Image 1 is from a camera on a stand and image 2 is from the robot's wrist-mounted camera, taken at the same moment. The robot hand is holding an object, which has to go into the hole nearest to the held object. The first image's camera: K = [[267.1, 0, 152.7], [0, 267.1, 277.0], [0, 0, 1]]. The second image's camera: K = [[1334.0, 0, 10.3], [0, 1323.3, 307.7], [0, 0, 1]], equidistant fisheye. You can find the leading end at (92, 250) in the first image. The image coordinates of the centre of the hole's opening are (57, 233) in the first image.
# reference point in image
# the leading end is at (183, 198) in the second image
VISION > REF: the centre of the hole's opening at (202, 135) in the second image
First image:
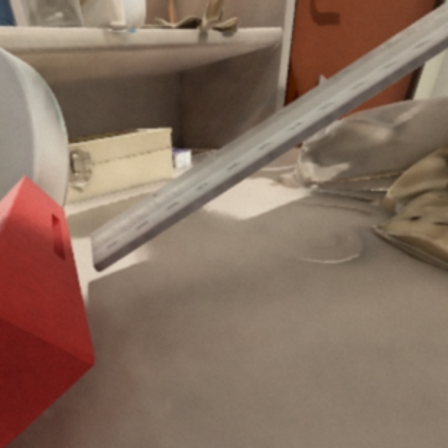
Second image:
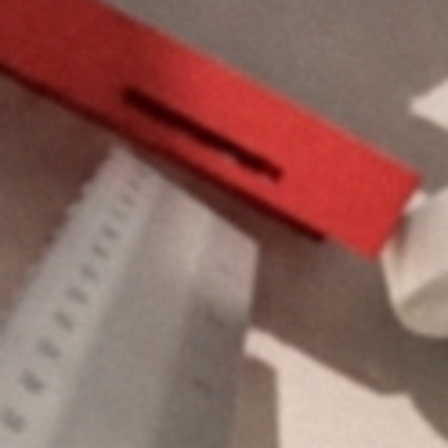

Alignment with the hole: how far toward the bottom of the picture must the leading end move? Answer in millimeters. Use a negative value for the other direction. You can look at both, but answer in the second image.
-11.8
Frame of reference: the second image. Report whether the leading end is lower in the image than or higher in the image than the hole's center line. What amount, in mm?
11.8 mm lower
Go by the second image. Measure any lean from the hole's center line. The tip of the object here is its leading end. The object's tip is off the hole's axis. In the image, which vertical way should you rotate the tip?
Down
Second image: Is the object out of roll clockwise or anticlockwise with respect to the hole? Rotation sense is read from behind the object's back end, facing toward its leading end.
Clockwise
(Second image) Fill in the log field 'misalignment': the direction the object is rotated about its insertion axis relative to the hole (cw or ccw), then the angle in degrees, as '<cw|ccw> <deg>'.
cw 7
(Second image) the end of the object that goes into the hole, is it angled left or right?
right
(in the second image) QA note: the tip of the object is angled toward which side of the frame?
Right
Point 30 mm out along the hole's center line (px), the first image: (133, 155)
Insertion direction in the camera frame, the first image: [-0.72, 0.68, 0.10]
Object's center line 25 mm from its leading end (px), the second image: (170, 235)
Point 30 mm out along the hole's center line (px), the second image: (213, 144)
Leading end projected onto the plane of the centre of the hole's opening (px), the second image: (183, 197)
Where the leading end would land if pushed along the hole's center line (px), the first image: (88, 255)
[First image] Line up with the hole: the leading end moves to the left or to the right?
Left
